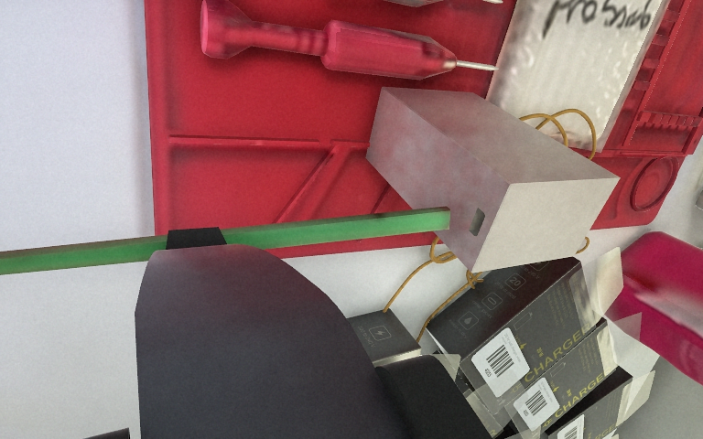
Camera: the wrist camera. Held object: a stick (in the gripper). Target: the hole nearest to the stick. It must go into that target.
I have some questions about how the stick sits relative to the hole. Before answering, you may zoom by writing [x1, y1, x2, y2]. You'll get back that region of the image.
[380, 150, 540, 310]
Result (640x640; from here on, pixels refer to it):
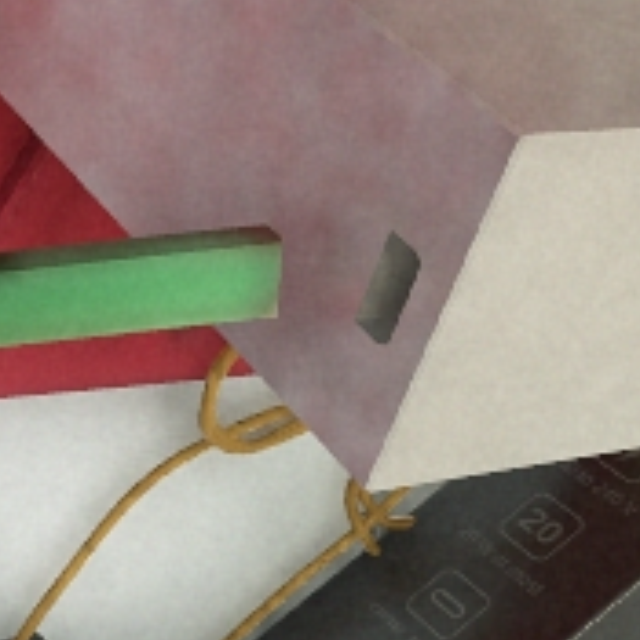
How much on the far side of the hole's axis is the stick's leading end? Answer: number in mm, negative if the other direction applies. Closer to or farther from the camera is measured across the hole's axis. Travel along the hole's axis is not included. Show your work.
Leading end at (281, 276), hole at (388, 290)
Gap along the axis ≈ 5.3 mm
Pushed straight in, it lands at (336, 270)
Its miss has a component of 49.2 px away from the camera
Scale that way ≈ 9.1 px/mm
Offset = 49.2 / 9.1 = 5.4 mm
Final answer: 5.4
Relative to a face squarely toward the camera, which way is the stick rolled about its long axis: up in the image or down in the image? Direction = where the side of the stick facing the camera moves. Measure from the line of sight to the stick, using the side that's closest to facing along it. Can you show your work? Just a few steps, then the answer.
Across its leading end, its midline runs from (270, 311) to (291, 240)
Square to the camera, that would run from (285, 316) to (276, 235)
So it's rolled about 33° down in the image
Final answer: Down
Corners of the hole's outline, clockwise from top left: (391, 229), (424, 259), (385, 351), (353, 320)
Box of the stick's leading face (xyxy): [262, 233, 297, 315]
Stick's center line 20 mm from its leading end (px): (51, 299)
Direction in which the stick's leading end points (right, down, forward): [0.90, -0.08, 0.43]
